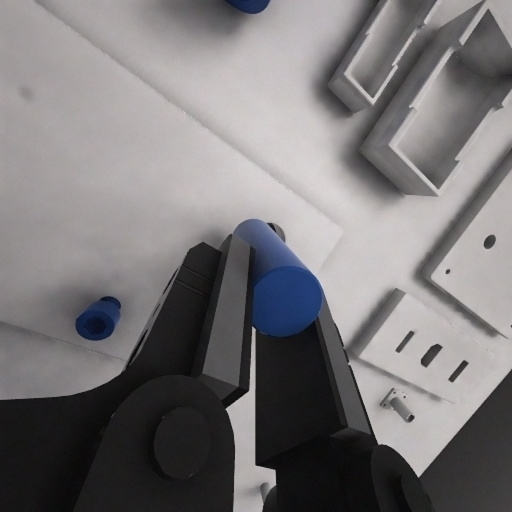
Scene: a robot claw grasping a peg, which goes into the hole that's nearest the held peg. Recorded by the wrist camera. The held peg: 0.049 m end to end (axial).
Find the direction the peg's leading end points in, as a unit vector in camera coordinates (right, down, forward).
[-0.14, -0.33, 0.93]

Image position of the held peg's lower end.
(252, 239)

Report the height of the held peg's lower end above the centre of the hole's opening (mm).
13.9 mm

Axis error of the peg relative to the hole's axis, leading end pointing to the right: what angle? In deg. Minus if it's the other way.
5

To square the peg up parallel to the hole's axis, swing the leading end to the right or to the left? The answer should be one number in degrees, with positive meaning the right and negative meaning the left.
-5

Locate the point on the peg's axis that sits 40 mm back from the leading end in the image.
(275, 284)

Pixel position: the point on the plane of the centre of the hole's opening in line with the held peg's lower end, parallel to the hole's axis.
(246, 232)

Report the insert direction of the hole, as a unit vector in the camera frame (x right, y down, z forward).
[-0.23, -0.29, 0.93]

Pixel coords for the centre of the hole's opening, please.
(267, 241)

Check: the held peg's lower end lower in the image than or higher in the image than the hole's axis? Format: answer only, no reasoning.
Higher

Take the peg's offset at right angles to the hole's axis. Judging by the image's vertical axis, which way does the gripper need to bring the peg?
Down

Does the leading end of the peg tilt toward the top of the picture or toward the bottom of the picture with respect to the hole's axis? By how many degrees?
Up, 2 degrees

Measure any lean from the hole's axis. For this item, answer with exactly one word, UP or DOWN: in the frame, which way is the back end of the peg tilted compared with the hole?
DOWN

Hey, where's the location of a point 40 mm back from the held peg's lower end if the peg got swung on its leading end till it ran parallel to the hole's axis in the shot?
(290, 277)
